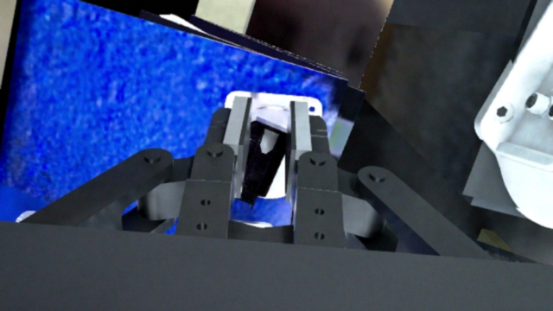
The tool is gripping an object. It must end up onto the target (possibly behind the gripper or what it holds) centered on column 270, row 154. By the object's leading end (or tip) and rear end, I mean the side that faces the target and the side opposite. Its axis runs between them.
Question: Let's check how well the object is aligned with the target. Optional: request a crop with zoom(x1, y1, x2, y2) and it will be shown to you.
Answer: zoom(160, 40, 360, 240)
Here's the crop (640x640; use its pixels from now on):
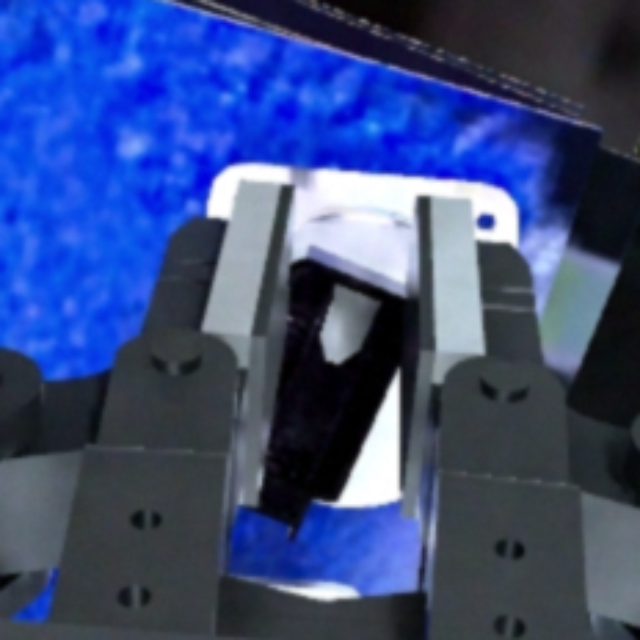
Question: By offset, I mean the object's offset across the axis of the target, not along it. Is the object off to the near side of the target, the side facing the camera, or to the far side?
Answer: near
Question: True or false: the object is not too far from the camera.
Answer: True
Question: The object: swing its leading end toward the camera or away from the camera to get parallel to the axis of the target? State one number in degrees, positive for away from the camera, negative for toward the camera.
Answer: 1
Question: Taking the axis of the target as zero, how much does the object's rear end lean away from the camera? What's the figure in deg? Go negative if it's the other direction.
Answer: 1
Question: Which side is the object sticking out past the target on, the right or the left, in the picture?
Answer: left
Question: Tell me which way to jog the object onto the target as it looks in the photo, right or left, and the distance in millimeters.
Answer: Right, 5.3 millimeters
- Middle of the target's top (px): [351, 366]
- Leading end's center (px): [310, 381]
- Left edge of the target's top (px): [199, 350]
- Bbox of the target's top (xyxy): [201, 216, 503, 507]
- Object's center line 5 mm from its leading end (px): [309, 393]
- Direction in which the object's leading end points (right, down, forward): [0.00, -0.29, 0.96]
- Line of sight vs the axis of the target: 16°
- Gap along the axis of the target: 11.3 mm
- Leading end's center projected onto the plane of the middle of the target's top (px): [313, 358]
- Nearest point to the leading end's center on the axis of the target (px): [350, 390]
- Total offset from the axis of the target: 5.3 mm
